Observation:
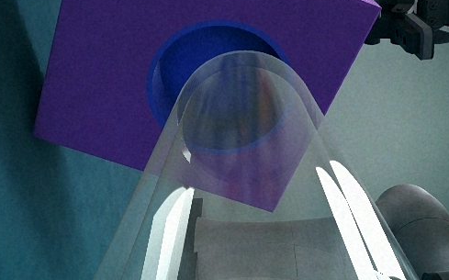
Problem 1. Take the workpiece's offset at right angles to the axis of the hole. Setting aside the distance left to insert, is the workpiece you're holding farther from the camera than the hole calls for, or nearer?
Farther

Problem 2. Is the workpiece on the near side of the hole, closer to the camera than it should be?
No

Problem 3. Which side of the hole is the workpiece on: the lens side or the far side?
the far side

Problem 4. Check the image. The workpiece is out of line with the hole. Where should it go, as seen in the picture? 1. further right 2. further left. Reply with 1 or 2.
2

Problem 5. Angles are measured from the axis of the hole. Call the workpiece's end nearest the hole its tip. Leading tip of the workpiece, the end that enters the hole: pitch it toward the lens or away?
Toward the lens

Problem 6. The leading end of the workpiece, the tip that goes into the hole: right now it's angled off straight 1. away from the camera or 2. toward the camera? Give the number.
1

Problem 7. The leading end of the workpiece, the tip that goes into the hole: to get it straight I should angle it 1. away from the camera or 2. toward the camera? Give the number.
2
